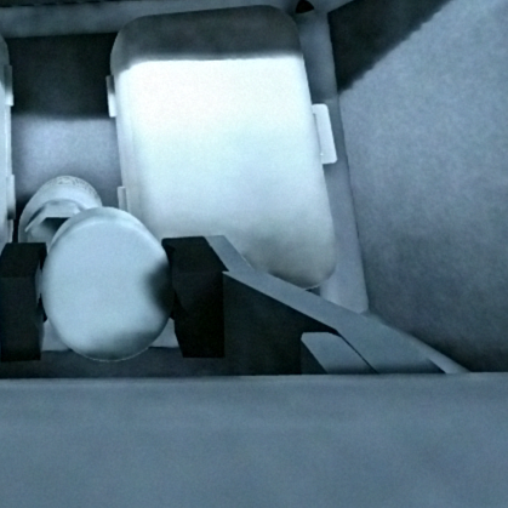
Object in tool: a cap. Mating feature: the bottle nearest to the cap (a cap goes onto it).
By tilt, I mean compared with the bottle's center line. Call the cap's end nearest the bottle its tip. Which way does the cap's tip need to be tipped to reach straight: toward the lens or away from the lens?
Toward the lens, by 4°.
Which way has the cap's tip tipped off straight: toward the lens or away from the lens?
Away from the lens, by 4°.
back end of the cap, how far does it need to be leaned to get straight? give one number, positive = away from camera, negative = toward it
+4°
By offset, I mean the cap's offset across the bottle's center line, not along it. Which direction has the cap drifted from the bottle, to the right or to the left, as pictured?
It has drifted to the right.
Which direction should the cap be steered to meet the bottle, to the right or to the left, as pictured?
It should be steered to the left.
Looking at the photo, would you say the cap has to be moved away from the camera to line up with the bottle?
Yes
